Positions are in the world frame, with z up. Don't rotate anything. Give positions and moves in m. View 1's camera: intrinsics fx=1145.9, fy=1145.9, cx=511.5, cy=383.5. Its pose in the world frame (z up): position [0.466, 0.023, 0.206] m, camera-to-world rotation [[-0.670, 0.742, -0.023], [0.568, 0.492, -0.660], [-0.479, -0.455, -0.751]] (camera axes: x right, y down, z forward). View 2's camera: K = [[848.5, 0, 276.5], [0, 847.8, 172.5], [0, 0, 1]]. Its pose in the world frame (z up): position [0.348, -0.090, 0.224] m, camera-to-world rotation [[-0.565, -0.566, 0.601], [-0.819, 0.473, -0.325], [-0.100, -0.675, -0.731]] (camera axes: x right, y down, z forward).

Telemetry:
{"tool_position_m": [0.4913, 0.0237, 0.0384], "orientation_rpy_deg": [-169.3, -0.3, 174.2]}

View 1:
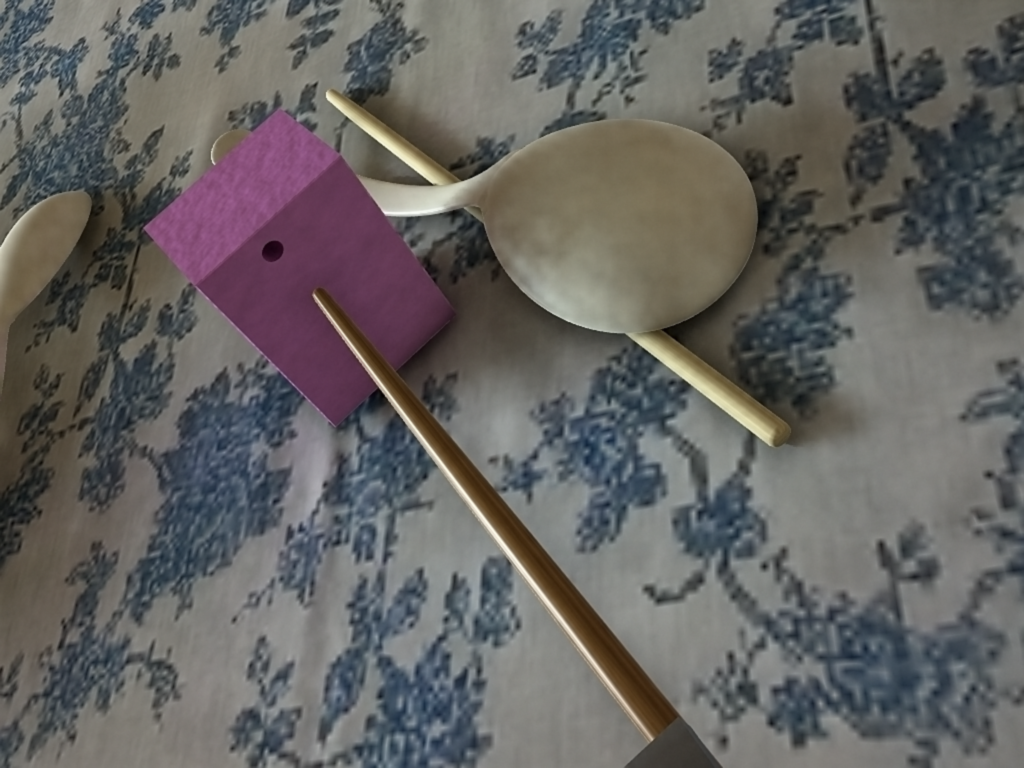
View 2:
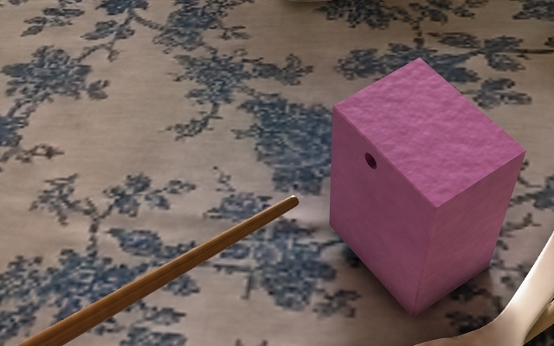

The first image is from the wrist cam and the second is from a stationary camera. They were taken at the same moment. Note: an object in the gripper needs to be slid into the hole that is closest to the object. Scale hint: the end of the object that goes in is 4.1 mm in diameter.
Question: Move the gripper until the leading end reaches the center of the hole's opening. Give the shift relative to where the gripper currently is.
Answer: [0.0006, -0.0248, -0.0029]

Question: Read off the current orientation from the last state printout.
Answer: [-169.3, -0.3, 174.2]

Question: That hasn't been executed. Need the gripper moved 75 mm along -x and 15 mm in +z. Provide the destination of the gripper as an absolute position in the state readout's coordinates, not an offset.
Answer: [0.4163, 0.0237, 0.0534]
